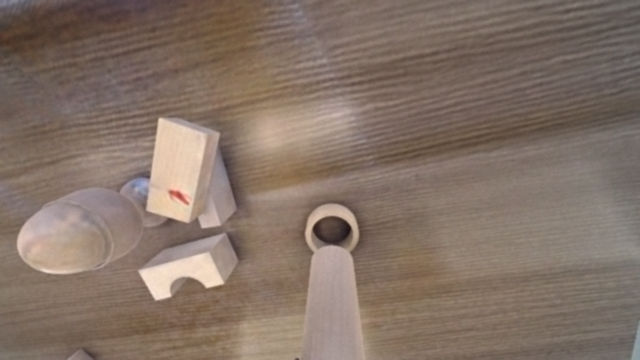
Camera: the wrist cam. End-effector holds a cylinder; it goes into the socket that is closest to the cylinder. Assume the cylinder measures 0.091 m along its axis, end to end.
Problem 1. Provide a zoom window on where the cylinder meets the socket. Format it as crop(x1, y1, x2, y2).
crop(200, 140, 420, 360)
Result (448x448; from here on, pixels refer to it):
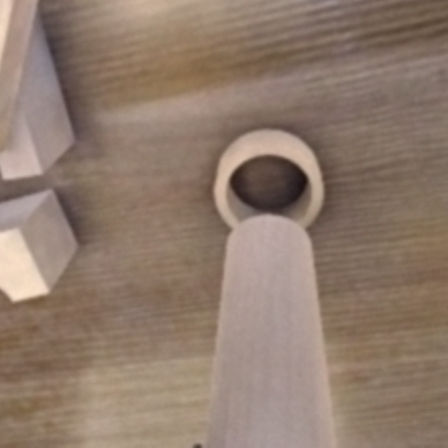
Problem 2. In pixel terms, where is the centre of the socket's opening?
[268, 194]
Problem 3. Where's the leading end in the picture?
[269, 248]
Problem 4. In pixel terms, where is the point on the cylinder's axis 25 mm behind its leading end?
[269, 307]
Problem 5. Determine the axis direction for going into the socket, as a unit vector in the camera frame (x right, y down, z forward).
[0.04, -0.27, 0.96]
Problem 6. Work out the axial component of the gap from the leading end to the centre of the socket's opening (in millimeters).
14.7
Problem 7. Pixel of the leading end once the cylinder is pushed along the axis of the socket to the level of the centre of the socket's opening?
[268, 225]
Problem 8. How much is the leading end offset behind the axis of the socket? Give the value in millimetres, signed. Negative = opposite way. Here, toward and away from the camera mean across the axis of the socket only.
13.5
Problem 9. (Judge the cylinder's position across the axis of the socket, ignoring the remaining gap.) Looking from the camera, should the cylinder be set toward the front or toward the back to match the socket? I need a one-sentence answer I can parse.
It should be set toward the front.
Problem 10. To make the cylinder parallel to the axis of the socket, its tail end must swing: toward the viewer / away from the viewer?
toward
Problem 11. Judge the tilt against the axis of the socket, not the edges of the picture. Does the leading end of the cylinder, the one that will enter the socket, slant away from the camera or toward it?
toward
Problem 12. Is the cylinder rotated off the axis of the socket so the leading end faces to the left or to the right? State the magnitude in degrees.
1° right
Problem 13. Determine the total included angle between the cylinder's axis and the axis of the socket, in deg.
8
